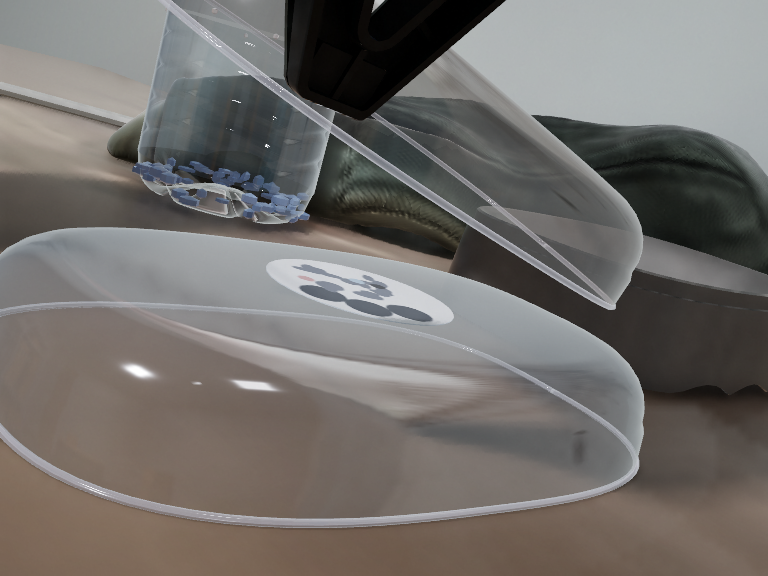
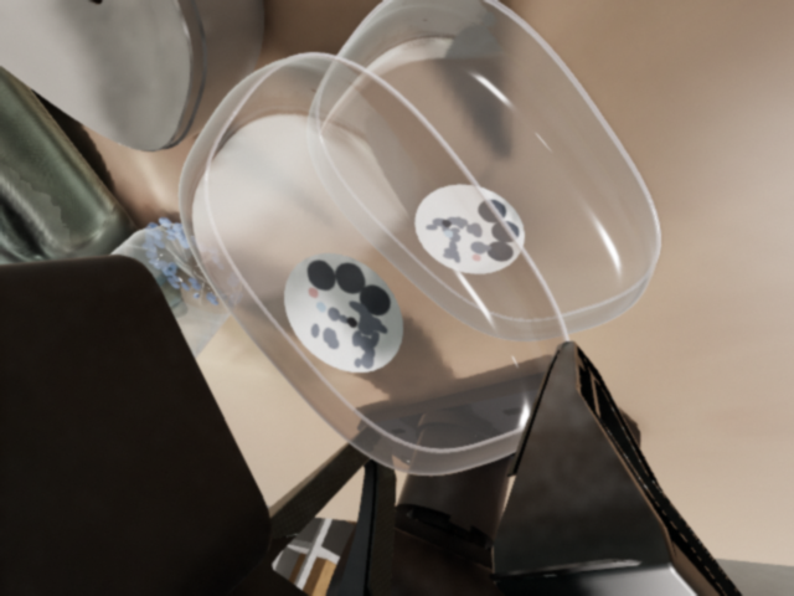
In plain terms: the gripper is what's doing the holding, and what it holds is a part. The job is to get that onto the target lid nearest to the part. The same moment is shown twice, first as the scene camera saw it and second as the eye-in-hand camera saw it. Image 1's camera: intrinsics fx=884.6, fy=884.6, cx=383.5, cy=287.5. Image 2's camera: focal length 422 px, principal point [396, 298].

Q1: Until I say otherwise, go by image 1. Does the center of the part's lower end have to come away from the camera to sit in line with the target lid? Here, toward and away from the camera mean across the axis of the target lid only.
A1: no
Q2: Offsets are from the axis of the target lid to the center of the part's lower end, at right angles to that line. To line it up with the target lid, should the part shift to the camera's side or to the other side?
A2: the camera's side
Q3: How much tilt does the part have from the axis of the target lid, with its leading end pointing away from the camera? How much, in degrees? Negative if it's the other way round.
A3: 1
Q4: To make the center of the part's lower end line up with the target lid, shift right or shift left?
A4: right
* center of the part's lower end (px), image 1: [385, 141]
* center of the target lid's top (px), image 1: [359, 289]
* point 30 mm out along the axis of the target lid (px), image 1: [400, 140]
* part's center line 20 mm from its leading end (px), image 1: [441, 65]
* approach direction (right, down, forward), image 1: [-0.26, 0.94, 0.21]
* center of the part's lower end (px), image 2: [373, 285]
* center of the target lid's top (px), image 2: [467, 233]
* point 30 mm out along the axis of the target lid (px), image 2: [442, 295]
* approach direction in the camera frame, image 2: [0.35, -0.72, 0.61]
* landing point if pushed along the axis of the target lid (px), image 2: [401, 233]
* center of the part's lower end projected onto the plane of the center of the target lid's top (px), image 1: [352, 262]
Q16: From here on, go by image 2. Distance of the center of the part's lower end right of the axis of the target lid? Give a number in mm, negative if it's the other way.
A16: -21.2
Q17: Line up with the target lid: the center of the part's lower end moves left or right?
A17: right
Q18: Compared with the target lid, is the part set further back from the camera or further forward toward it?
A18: Further back
